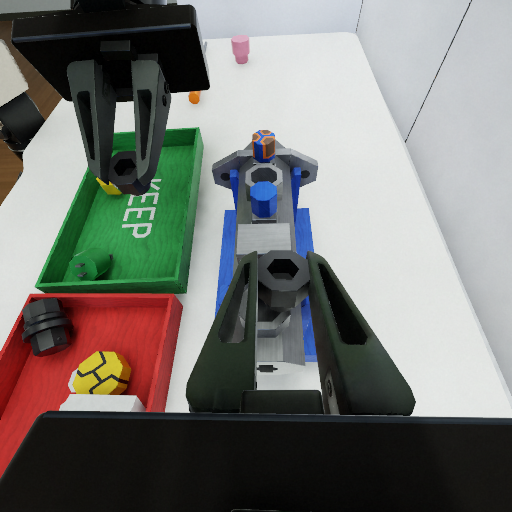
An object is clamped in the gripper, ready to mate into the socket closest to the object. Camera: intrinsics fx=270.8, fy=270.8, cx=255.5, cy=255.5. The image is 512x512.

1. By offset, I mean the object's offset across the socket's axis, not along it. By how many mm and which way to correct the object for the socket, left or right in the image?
8 mm left
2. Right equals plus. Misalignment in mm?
8 mm
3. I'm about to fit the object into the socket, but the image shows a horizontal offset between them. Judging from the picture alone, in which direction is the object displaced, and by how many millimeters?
Right, 8 mm.
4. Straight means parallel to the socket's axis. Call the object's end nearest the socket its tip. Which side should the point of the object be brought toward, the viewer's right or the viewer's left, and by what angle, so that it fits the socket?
The viewer's right, 2°
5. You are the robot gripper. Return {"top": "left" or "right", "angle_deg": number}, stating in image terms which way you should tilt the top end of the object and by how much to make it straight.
{"top": "left", "angle_deg": 2}
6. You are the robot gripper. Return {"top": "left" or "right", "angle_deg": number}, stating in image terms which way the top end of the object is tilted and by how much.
{"top": "right", "angle_deg": 2}
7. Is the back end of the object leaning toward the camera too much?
No
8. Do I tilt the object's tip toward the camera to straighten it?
No.
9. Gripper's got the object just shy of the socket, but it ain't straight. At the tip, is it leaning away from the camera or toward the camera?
Toward
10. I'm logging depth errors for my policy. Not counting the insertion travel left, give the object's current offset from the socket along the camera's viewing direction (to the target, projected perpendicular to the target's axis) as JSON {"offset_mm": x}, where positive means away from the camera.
{"offset_mm": 1}
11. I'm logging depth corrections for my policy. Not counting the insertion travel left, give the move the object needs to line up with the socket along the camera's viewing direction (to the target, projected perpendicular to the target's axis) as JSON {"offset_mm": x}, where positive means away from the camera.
{"offset_mm": -1}
